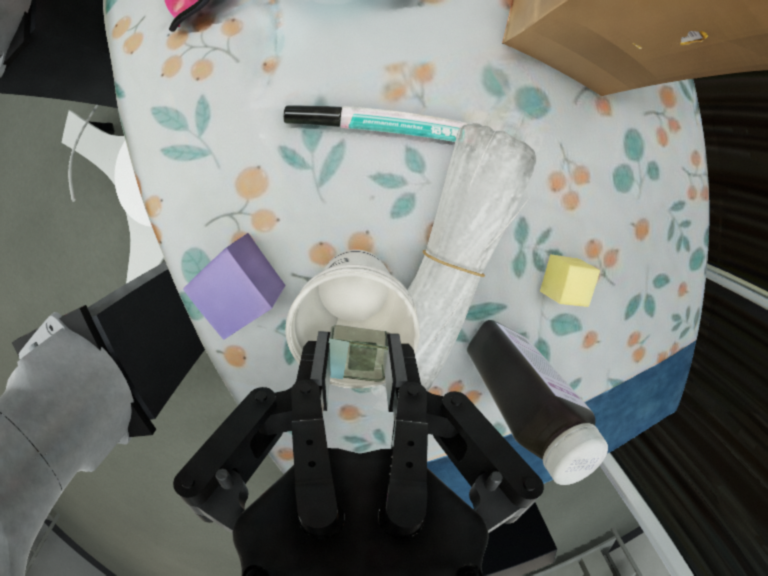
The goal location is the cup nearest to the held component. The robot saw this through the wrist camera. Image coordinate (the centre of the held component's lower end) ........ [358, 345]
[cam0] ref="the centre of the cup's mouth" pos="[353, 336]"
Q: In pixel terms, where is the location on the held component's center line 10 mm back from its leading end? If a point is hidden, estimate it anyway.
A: [358, 357]
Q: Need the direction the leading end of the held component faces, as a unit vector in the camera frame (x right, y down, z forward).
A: [-0.05, -0.49, 0.87]
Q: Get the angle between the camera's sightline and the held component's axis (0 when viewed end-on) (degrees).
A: 39
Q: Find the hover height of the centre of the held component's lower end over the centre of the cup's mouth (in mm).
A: 4
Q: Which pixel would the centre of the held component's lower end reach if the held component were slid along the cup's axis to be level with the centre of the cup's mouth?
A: [358, 341]
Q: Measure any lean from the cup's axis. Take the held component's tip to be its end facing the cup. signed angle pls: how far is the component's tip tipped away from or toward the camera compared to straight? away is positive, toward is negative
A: -10°
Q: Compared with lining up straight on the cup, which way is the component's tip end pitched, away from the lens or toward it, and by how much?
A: Toward the lens, 10°
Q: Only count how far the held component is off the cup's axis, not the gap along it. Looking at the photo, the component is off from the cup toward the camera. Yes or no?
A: No
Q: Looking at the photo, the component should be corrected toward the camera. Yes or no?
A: Yes
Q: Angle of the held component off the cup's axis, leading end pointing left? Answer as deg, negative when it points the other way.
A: -1
